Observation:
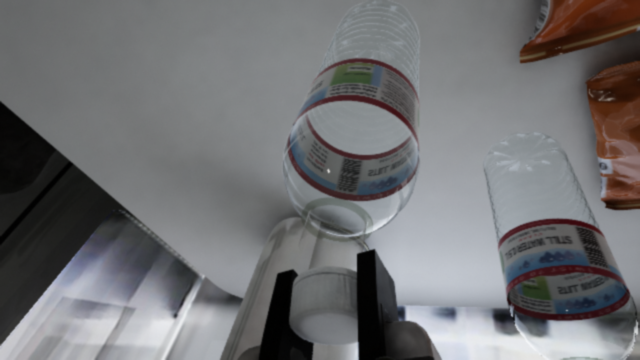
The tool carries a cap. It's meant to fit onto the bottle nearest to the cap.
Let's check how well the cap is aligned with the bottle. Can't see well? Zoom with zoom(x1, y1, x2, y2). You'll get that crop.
zoom(230, 120, 470, 360)
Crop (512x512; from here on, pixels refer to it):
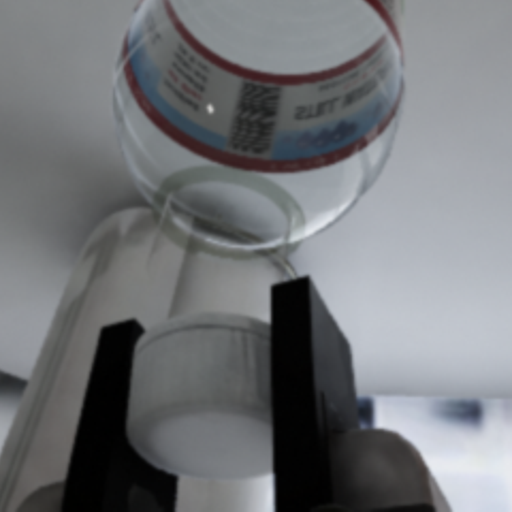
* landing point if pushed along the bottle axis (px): (240,241)
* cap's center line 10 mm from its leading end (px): (215,416)
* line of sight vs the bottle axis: 54°
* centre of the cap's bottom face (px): (217,360)

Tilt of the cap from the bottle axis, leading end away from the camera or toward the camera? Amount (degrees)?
away, 6°

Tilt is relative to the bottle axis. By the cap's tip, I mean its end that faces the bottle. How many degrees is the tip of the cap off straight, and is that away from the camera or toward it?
6°, away from the camera
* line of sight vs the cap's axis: 59°

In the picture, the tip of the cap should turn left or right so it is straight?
right

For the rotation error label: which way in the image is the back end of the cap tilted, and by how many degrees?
Right, 8°

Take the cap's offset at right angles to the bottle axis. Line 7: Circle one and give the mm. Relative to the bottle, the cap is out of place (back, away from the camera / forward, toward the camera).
Back, away from the camera, 4.8 mm

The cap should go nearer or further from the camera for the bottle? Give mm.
Nearer, 4.8 mm.
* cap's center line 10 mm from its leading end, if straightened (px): (205,418)
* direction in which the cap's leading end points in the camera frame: [0.06, -0.66, 0.75]
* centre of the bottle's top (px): (226,223)
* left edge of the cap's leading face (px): (134,351)
